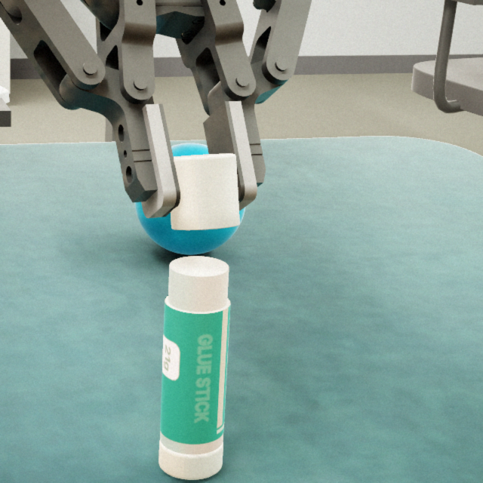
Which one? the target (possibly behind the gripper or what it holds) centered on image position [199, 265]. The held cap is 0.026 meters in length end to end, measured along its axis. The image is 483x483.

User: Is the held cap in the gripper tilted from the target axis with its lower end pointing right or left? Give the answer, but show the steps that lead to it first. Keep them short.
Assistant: Lower end at (205, 226)
20 mm back along its center line: (202, 172)
If it were straight, that would be at (208, 174)
The difference has a component of 6.1 px left
At about 2.75 px/mm, that's 6.1 / 2.75 = 2.2 mm
Its top leans asin(2.2 / 20) = 6° that way, so its lower end points right
=> right
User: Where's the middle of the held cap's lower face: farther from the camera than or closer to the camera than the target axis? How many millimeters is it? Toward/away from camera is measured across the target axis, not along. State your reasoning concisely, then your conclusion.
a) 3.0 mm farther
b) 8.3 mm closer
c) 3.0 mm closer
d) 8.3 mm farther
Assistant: Lower end at (205, 226), target at (199, 265)
Gap along the axis ≈ 14.3 mm
Pushed straight on, it lands at (203, 263)
Its miss has a component of 2.8 px farther from the camera
Scale that way ≈ 0.93 px/mm
Offset = 2.8 / 0.93 = 3.0 mm
=> a
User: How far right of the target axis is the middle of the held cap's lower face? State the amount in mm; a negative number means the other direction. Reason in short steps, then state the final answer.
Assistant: Lower end at (205, 226), target at (199, 265)
Gap along the axis ≈ 14.3 mm
Pushed straight on, it lands at (203, 263)
Its miss has a component of 4.4 px right
Scale that way ≈ 2.71 px/mm
Offset = 4.4 / 2.71 = 1.6 mm
=> 1.6
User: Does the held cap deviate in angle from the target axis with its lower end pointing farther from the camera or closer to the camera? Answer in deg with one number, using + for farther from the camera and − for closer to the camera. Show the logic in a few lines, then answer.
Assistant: Lower end at (205, 226)
20 mm back along its center line: (202, 172)
If it were straight, that would be at (208, 174)
The difference has a component of 3.3 px farther from the camera
At about 0.75 px/mm, that's 3.3 / 0.75 = 4.4 mm
Its top leans asin(4.4 / 20) = 13° that way, so its lower end points closer to the camera
=> -13
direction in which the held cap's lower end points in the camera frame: [0.06, 0.99, 0.10]
